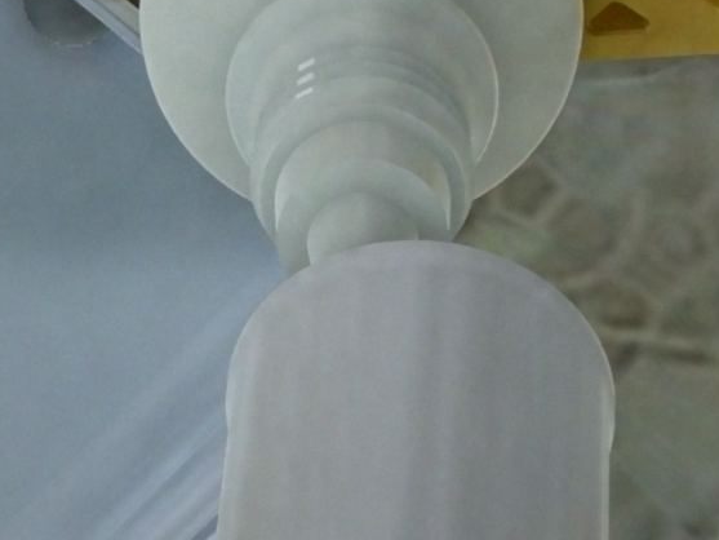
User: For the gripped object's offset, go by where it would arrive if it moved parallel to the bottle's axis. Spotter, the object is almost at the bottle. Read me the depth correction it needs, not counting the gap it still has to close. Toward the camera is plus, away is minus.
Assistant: +2.0 mm

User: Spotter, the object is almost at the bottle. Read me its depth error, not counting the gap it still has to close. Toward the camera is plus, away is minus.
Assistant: -2.0 mm

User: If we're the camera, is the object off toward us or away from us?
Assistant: away from us

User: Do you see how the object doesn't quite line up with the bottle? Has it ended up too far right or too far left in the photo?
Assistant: It's ended up too far right.

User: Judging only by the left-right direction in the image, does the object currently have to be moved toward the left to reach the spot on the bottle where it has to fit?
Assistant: Yes

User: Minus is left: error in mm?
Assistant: 3.8 mm

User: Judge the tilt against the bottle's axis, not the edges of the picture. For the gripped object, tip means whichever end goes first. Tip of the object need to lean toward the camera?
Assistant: No

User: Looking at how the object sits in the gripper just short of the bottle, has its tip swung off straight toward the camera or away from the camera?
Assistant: Its tip has swung 6.1° toward the camera.

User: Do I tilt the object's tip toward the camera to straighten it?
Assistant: No.

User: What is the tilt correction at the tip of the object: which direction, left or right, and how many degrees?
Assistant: Left, 3.6°

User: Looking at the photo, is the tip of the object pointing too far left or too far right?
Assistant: It's pointing too far right.
